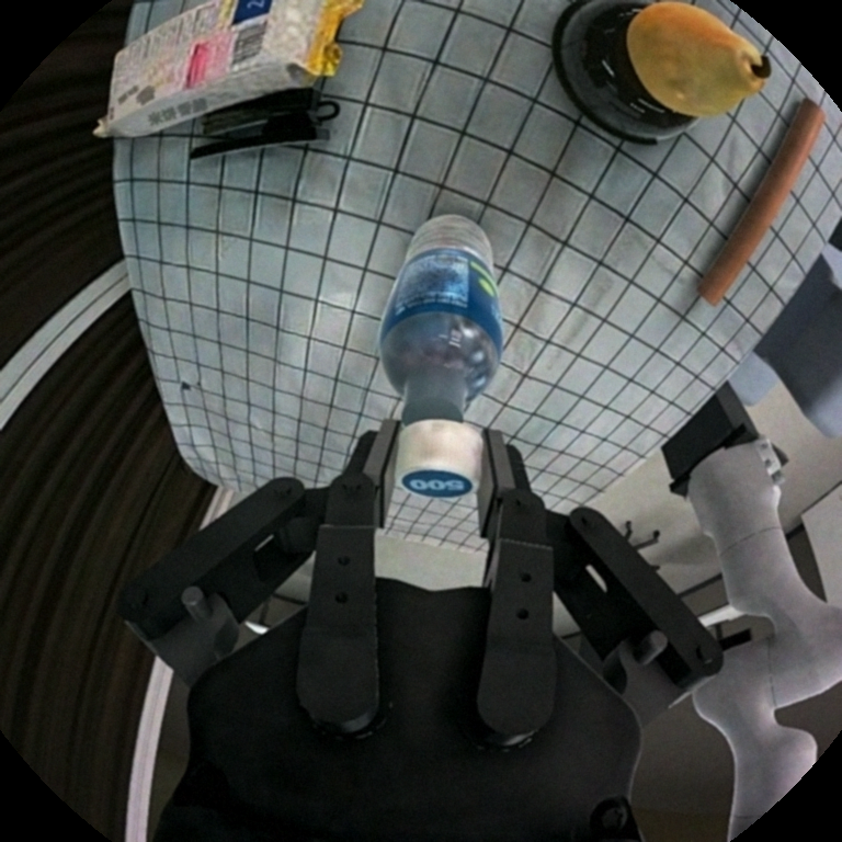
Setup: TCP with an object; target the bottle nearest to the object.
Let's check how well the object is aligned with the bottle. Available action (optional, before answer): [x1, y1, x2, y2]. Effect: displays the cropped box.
[360, 360, 500, 500]
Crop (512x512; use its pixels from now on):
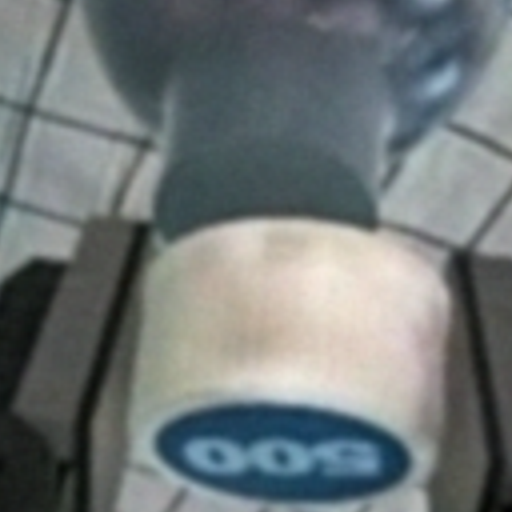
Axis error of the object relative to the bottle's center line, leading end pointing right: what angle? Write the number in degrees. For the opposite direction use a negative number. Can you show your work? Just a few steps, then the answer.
Leading end at (296, 302)
10 mm back along its center line: (288, 391)
If it were straight, that would be at (288, 382)
The difference has a component of 1.0 px right
At about 10.28 px/mm, that's 1.0 / 10.28 = 0.1 mm
Its rear end leans asin(0.1 / 10) = 1° that way, so its leading end points left
Final answer: -1
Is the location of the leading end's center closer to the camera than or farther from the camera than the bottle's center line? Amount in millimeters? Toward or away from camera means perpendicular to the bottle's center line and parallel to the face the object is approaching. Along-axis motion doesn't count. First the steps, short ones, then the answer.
Leading end at (296, 302), bottle at (265, 219)
Gap along the axis ≈ 13.3 mm
Pushed straight on, it lands at (304, 208)
Its miss has a component of 15.3 px closer to the camera
Scale that way ≈ 6.26 px/mm
Offset = 15.3 / 6.26 = 2.4 mm
Final answer: 2.4 mm closer
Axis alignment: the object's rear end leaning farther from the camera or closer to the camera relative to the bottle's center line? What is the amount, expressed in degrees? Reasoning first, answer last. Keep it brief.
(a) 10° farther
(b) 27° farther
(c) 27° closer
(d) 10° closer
Leading end at (296, 302)
10 mm back along its center line: (288, 391)
If it were straight, that would be at (288, 382)
The difference has a component of 9.9 px farther from the camera
At about 5.95 px/mm, that's 9.9 / 5.95 = 1.7 mm
Its rear end leans asin(1.7 / 10) = 10° that way, so its leading end points closer to the camera
Final answer: a
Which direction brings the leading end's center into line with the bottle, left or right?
left
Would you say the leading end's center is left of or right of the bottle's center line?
right
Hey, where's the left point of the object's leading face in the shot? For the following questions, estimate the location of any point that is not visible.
(143, 288)
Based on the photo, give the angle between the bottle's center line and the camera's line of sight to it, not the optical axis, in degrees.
47
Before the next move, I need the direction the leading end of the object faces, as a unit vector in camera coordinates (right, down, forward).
[0.10, -0.84, 0.54]
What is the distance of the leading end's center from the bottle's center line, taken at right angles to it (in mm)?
4.8
